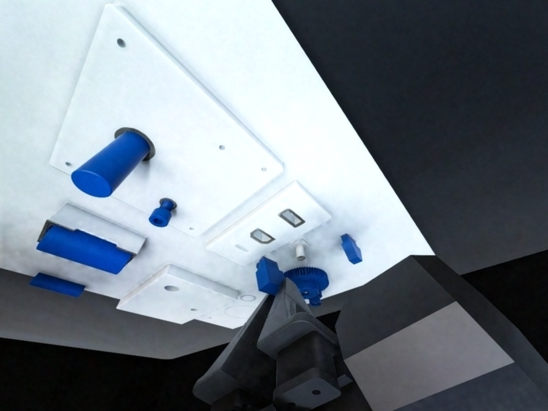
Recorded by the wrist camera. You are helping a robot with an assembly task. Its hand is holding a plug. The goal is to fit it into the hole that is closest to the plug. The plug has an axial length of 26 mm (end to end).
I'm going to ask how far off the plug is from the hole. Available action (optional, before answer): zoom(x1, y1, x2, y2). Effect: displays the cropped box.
zoom(220, 210, 330, 320)
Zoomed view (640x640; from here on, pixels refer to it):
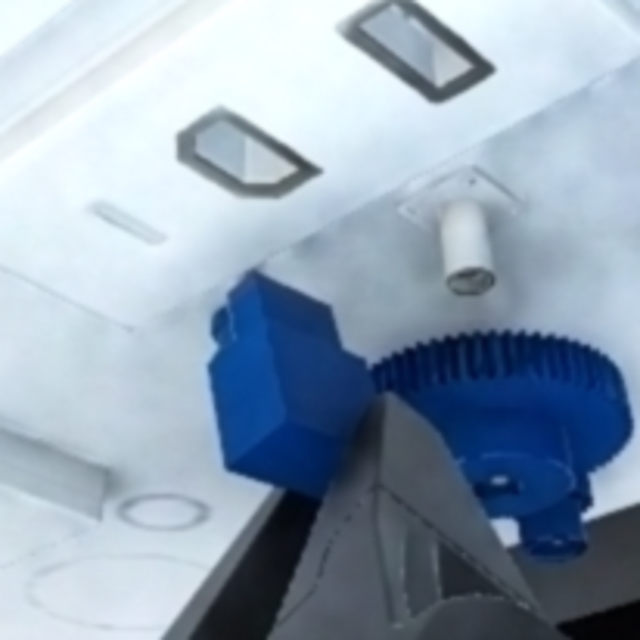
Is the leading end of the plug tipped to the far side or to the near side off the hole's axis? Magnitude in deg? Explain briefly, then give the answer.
If it were straight, the plug would be seen about 59° from end-on
It's seen about 53° from end-on
Its tail end leans 59 - 53 = 6° to the near side, so its leading end points to the far side
=> 6 degrees to the far side
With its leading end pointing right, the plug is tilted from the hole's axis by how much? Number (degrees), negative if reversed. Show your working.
Leading end at (275, 303)
20 mm back along its center line: (302, 421)
If it were straight, that would be at (274, 432)
The difference has a component of 27.7 px right
At about 7.24 px/mm, that's 27.7 / 7.24 = 3.8 mm
Its tail end leans asin(3.8 / 20) = 11° that way, so its leading end points left
=> -11
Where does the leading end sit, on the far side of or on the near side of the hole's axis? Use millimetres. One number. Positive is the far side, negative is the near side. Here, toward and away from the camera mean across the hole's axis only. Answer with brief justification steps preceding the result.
Leading end at (275, 303), hole at (241, 159)
Gap along the axis ≈ 22.4 mm
Pushed straight in, it lands at (276, 182)
Its miss has a component of 22.9 px to the far side
Scale that way ≈ 3.73 px/mm
Offset = 22.9 / 3.73 = 6.1 mm
=> 6.1
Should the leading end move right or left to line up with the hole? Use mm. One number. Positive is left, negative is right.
5.9
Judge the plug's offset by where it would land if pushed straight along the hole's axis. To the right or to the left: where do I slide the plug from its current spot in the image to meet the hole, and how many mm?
To the left, 5.9 mm
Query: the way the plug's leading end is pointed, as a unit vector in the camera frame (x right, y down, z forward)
[-0.21, -0.58, 0.78]
